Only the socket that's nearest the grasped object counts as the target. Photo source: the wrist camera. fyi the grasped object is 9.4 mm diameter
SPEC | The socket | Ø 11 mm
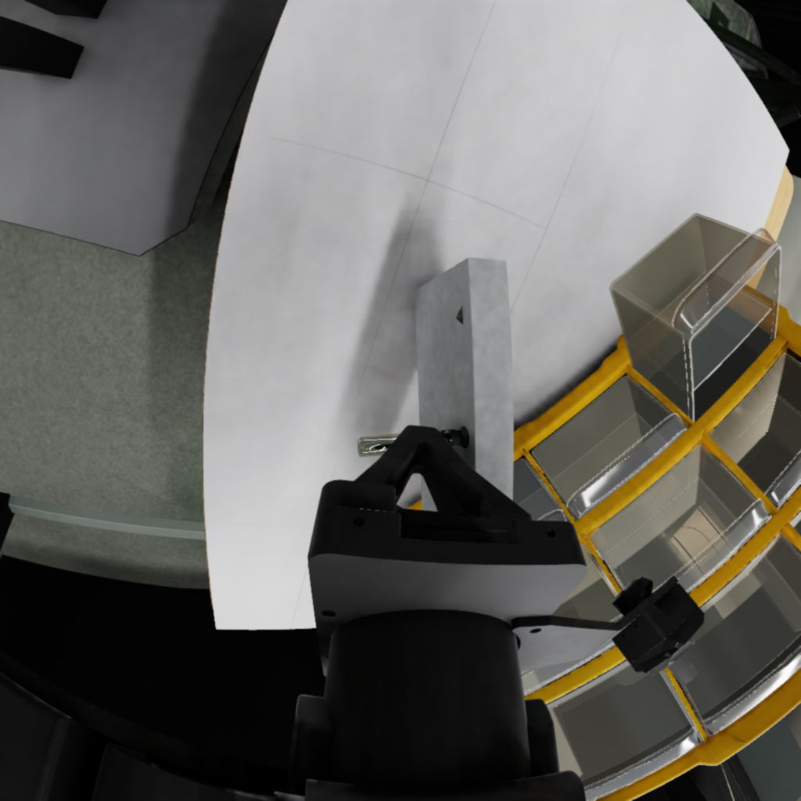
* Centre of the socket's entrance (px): (464, 437)
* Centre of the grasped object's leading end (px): (461, 437)
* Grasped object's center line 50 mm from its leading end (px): (359, 446)
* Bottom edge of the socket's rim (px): (465, 448)
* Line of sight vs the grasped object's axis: 66°
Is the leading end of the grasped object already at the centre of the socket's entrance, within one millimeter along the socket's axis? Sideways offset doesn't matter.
Yes
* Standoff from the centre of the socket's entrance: 1 mm
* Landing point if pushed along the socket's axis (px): (462, 437)
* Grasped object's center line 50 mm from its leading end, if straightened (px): (360, 446)
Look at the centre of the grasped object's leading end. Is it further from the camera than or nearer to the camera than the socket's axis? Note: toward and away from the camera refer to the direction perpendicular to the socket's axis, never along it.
Further
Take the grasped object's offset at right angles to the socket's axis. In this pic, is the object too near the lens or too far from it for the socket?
Too far
